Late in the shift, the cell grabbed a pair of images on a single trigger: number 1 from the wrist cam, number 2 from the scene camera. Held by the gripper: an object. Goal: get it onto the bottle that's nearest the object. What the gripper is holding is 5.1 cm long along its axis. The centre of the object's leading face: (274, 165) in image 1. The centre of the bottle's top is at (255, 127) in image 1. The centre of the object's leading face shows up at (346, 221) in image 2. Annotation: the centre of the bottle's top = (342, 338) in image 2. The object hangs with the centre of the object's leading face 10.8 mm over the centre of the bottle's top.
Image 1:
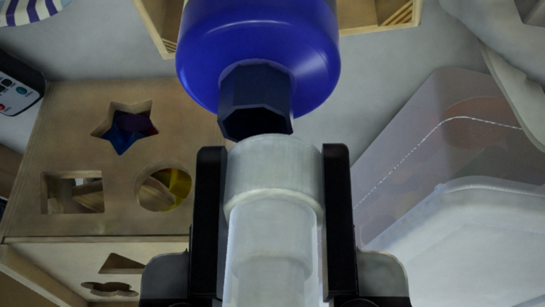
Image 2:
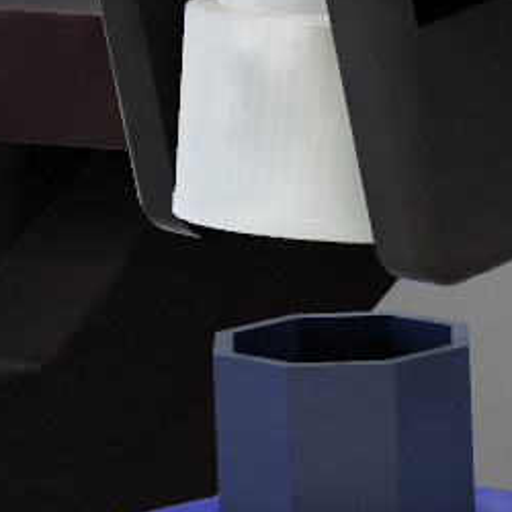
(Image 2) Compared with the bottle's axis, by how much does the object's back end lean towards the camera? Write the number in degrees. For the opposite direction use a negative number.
-4
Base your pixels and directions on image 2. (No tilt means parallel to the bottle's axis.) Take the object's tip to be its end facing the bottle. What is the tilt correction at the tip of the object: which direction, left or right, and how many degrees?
Right, 5°
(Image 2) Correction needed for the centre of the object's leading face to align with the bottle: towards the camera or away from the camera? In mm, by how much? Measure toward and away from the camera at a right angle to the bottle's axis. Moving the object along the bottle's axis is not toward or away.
6.3 mm away
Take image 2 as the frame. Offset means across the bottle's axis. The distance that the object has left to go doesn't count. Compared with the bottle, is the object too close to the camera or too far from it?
Too close
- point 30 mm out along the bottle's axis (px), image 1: (251, 224)
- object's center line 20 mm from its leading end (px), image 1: (272, 228)
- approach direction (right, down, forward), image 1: [0.02, -0.84, 0.53]
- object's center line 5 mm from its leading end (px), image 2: (349, 159)
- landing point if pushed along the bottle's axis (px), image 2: (351, 354)
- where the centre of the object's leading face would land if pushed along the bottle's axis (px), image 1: (275, 133)
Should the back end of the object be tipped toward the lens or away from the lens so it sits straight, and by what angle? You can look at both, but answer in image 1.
Away from the lens, 6°
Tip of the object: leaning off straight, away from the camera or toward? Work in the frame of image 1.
Away
